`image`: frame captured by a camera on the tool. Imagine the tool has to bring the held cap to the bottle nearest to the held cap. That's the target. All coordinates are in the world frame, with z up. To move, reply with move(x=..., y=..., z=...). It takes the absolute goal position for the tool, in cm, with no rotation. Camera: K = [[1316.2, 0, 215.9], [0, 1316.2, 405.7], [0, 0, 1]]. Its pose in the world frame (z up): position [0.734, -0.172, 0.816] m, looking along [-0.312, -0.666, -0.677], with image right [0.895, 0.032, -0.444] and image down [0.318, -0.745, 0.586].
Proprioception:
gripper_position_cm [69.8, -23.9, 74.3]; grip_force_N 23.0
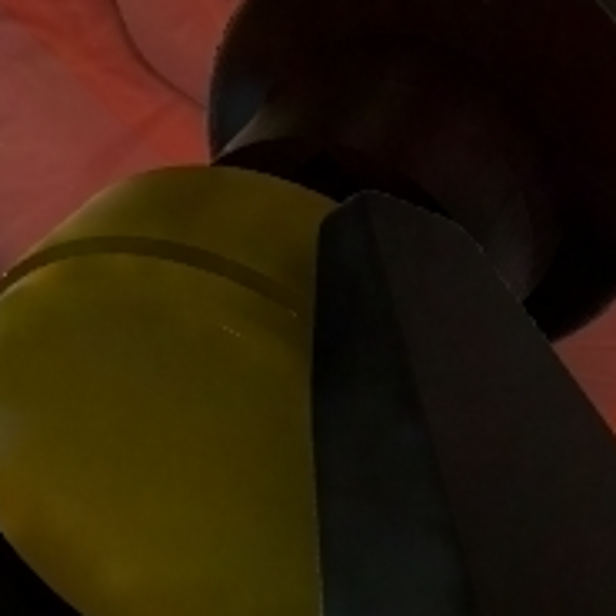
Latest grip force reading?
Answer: 23.0 N
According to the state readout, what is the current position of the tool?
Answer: [69.8, -23.9, 74.3]
